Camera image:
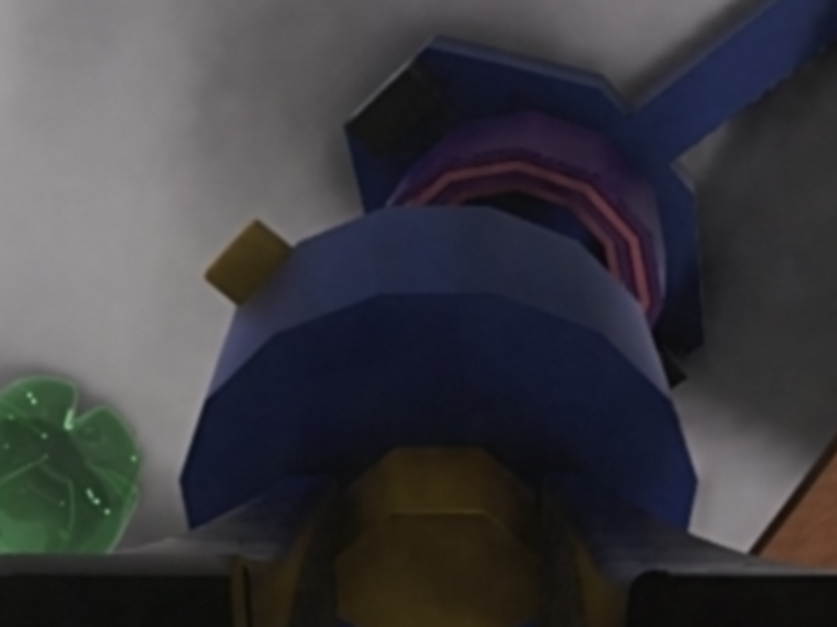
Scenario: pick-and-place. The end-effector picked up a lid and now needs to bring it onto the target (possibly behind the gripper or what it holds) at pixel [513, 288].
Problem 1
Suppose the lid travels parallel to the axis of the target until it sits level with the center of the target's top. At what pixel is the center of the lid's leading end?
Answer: (497, 247)
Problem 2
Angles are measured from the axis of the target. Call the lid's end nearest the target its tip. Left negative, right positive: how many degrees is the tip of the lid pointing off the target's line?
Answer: -11°
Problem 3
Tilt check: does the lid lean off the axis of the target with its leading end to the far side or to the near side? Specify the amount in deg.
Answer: Far side, 3 degrees
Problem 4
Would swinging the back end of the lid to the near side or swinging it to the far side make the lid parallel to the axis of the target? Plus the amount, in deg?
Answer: Far side, 3 degrees
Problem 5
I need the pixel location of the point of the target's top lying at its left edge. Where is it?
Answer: (371, 242)
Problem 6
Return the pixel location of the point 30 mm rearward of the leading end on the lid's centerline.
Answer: (438, 539)
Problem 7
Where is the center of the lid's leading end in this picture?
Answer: (439, 412)
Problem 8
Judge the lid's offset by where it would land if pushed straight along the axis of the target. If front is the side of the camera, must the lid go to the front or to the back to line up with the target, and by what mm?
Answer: To the back, 8 mm.
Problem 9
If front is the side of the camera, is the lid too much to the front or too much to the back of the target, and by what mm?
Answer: Too much to the front, 8 mm.
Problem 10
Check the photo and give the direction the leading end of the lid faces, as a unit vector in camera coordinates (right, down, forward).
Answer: [0.03, -0.59, 0.81]
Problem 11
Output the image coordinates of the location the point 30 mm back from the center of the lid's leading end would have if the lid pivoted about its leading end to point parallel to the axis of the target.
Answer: (393, 537)
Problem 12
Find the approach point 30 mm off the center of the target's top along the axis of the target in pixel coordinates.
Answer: (490, 363)
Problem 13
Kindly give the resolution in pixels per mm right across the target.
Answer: 4.8
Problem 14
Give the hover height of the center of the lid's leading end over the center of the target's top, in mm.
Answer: 60 mm
